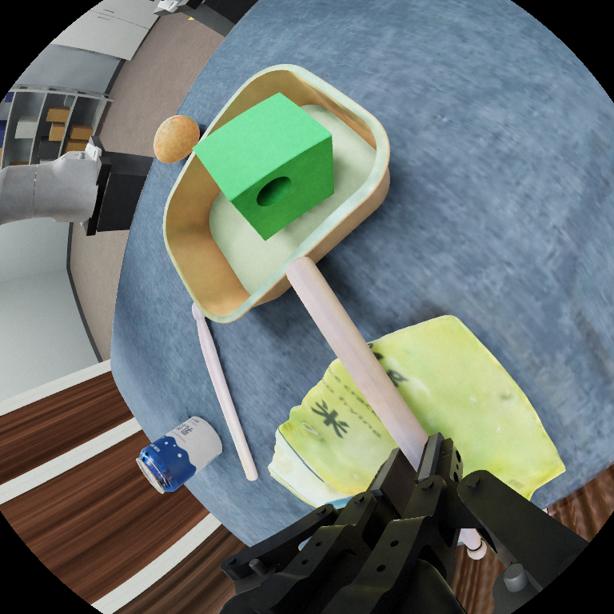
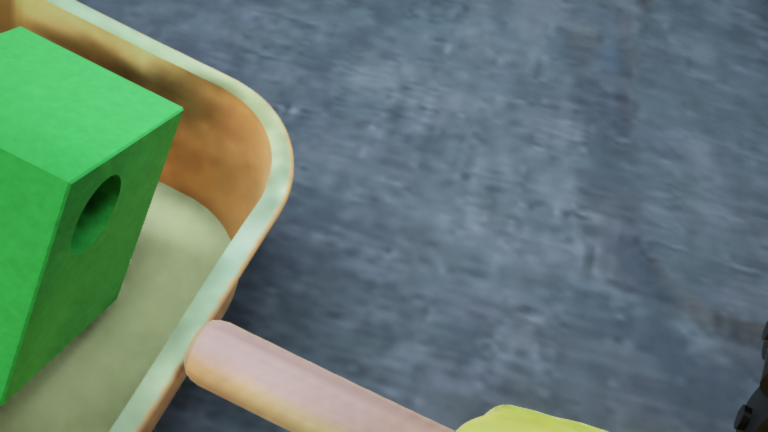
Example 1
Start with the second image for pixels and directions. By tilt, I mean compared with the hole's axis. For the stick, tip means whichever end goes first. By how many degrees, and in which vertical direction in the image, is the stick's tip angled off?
2° down
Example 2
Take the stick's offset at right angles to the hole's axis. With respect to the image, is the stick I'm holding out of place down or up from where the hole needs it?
down
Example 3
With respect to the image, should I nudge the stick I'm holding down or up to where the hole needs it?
up
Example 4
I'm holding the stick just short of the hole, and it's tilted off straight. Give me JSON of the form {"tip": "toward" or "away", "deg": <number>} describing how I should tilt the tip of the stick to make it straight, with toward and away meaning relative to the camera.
{"tip": "toward", "deg": 3}
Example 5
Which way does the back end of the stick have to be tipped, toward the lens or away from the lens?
Away from the lens
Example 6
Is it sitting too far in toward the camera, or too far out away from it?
Too far in toward the camera
